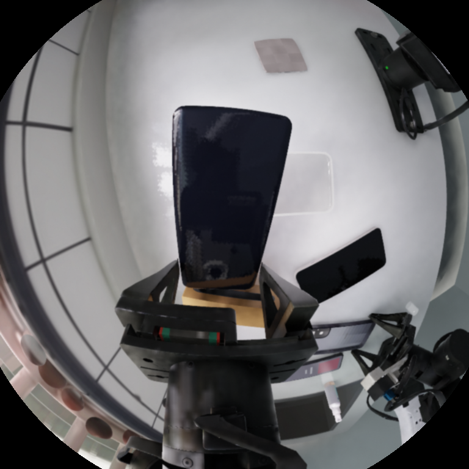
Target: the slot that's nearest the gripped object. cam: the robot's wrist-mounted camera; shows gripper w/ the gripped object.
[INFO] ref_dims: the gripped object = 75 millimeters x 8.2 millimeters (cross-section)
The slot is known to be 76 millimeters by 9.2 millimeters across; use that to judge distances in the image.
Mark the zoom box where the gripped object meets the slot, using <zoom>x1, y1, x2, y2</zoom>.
<zoom>80, 60, 360, 340</zoom>
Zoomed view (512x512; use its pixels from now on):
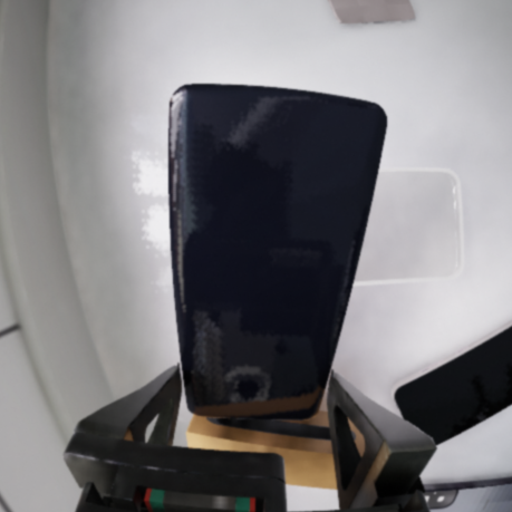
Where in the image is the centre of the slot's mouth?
[281, 427]
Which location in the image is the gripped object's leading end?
[252, 416]
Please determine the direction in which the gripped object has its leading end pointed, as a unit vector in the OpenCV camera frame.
[-0.10, 0.80, 0.59]
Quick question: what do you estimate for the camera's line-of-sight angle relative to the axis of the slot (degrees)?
42°
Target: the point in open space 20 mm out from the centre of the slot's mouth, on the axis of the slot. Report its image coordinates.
[284, 403]
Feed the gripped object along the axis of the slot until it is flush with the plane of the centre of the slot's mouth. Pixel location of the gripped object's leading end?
[252, 418]
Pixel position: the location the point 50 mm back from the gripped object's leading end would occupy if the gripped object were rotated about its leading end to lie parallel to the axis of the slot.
[256, 346]
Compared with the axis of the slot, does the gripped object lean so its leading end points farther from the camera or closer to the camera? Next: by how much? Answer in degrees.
farther, 6°
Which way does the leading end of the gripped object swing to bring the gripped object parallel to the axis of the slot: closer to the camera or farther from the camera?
closer
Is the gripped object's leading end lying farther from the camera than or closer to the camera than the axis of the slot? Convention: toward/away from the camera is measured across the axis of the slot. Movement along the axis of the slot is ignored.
farther
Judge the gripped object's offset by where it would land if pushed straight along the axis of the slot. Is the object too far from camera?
Yes
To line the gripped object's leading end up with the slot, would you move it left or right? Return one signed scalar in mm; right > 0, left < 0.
17
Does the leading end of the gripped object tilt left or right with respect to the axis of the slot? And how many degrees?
left, 1°
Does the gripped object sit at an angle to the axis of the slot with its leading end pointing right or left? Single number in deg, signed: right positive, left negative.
-1
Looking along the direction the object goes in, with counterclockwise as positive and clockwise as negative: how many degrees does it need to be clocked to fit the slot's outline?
-10°
